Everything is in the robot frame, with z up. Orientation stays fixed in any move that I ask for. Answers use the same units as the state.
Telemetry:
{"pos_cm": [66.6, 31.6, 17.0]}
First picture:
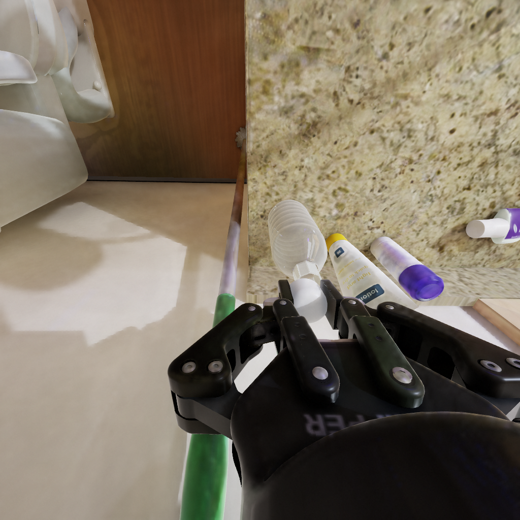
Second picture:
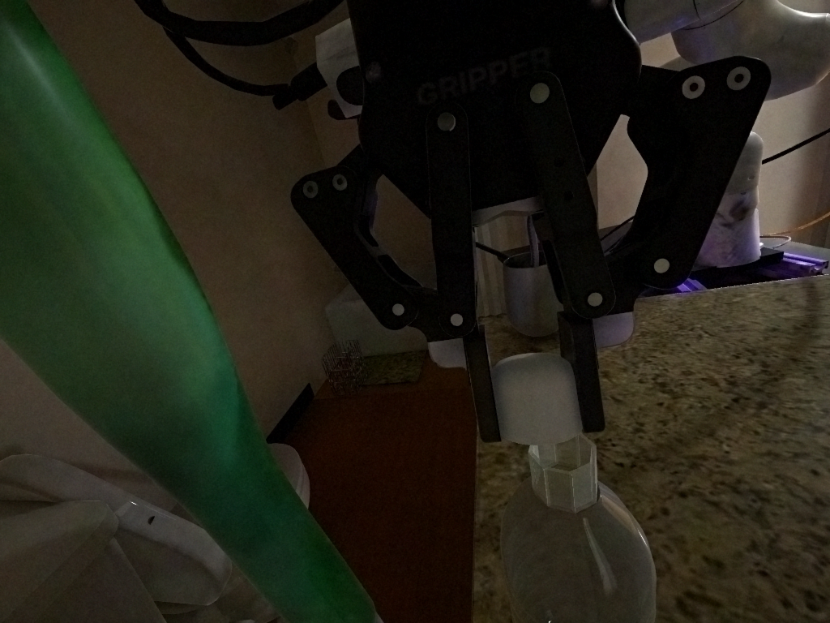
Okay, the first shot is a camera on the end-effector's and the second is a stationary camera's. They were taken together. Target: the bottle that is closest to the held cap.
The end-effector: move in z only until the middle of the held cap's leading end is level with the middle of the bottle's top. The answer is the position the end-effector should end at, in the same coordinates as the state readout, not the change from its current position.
[66.6, 31.6, 15.7]
